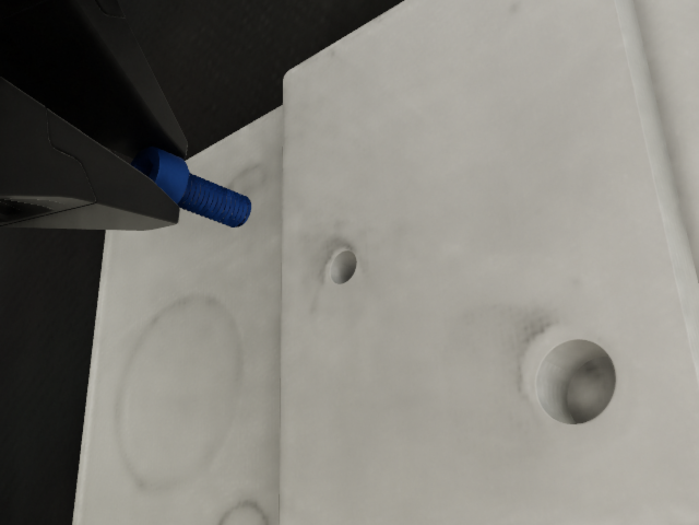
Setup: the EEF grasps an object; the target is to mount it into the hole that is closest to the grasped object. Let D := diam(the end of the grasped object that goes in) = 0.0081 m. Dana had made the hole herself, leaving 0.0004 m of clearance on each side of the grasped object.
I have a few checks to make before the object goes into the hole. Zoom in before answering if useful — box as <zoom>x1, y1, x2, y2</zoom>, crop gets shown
<zoom>90, 100, 400, 410</zoom>
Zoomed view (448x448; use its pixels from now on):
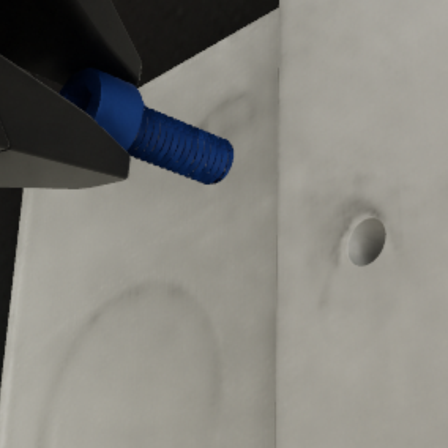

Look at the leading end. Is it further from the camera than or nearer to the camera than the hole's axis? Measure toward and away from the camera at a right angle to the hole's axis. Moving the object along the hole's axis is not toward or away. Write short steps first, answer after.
Leading end at (217, 162), hole at (365, 241)
Gap along the axis ≈ 33.2 mm
Pushed straight in, it lands at (350, 227)
Its miss has a component of 20.3 px further from the camera
Scale that way ≈ 3.74 px/mm
Offset = 20.3 / 3.74 = 5.4 mm
=> Further

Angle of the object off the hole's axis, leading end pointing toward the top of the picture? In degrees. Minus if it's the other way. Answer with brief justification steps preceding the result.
Leading end at (217, 162)
20 mm back along its center line: (118, 123)
If it were straight, that would be at (121, 115)
The difference has a component of 8.3 px toward the bottom of the picture
At about 6.5 px/mm, that's 8.3 / 6.5 = 1.3 mm
Its back end leans asin(1.3 / 20) = 4° that way, so its leading end points toward the top of the picture
=> 4
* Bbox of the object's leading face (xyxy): [200, 139, 234, 185]
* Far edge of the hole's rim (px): (350, 234)
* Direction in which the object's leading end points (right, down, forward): [0.66, 0.26, 0.70]
